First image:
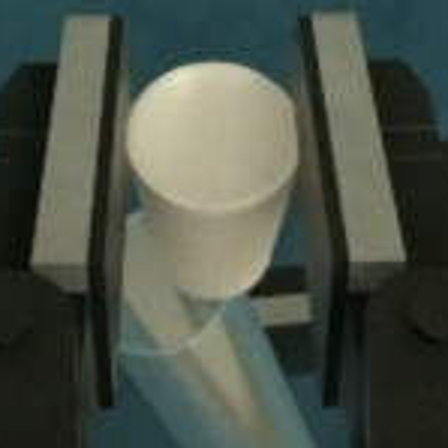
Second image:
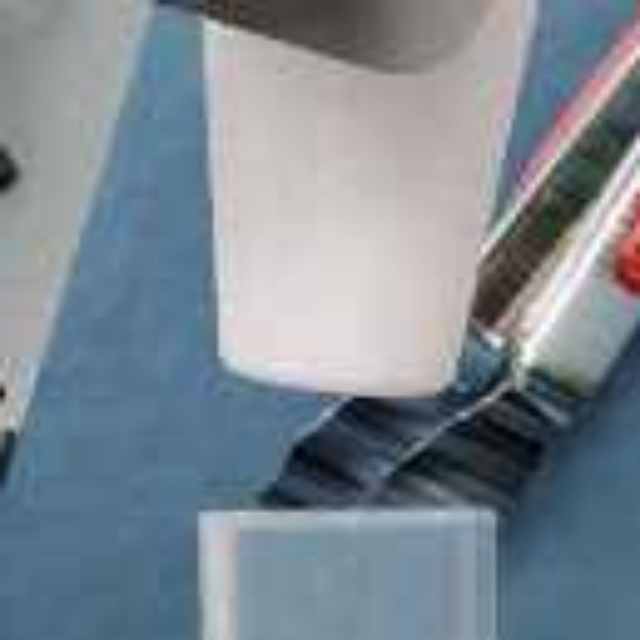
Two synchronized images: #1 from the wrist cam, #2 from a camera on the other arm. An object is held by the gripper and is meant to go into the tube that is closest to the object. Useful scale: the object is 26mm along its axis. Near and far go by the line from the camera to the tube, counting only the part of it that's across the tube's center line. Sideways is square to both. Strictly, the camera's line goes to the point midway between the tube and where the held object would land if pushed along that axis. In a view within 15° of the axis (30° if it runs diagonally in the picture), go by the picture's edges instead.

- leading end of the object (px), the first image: [212, 247]
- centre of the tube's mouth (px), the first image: [156, 276]
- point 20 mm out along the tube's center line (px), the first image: [121, 214]
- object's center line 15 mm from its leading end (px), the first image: [213, 184]
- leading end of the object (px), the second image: [337, 376]
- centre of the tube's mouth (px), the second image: [347, 510]
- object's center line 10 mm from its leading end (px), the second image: [350, 211]
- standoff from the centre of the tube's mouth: 8.5 mm
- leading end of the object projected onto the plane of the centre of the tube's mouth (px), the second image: [339, 510]
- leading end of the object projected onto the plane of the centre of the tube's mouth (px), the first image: [224, 272]
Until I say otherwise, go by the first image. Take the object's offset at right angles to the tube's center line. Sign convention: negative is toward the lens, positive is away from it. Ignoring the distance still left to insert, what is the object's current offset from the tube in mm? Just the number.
-4.3
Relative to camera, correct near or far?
Far
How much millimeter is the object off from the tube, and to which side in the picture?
8.4 mm to the right
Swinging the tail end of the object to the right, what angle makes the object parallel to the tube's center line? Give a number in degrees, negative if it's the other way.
-13
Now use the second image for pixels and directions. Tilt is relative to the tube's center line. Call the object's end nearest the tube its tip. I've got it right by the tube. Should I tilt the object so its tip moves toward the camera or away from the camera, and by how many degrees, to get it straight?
Tip toward the camera, 11°
